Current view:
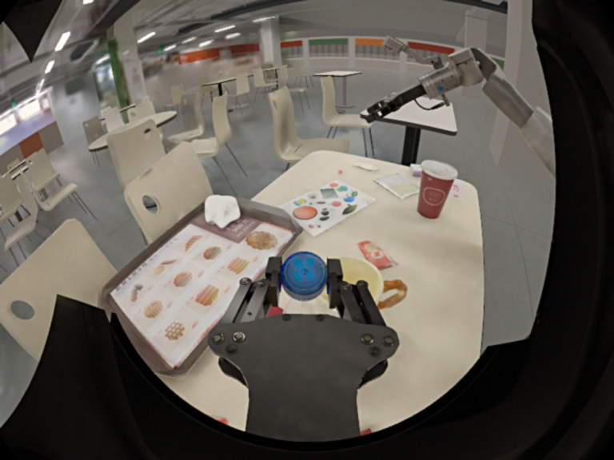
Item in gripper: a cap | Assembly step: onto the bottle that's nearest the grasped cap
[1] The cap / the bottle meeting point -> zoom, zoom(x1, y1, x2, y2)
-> zoom(250, 240, 350, 340)
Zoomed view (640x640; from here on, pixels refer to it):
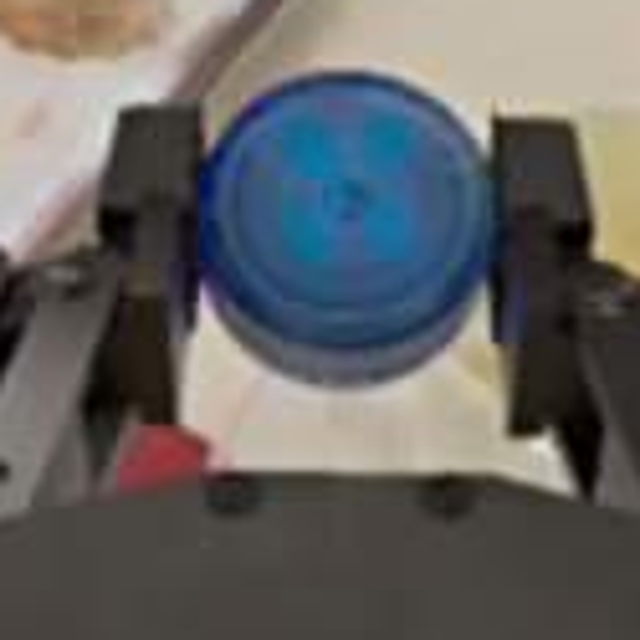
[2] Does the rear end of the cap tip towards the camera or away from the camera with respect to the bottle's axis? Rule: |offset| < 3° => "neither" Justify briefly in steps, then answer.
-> If it were straight, the cap would be seen about 39° from end-on
It's seen about 19° from end-on
Its rear end leans 39 - 19 = 20° towards the camera, so its leading end points away from the camera
Answer: Towards
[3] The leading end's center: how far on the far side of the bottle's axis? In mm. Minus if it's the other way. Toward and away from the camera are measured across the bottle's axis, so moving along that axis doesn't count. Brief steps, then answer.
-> Leading end at (342, 255), bottle at (432, 332)
Gap along the axis ≈ 12.3 mm
Pushed straight on, it lands at (348, 321)
Its miss has a component of 15.4 px away from the camera
Scale that way ≈ 6.89 px/mm
Offset = 15.4 / 6.89 = 2.2 mm
Answer: +2.2
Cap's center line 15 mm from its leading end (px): (346, 207)
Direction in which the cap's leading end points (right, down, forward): [-0.04, 0.51, 0.86]
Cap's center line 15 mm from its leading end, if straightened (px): (335, 164)
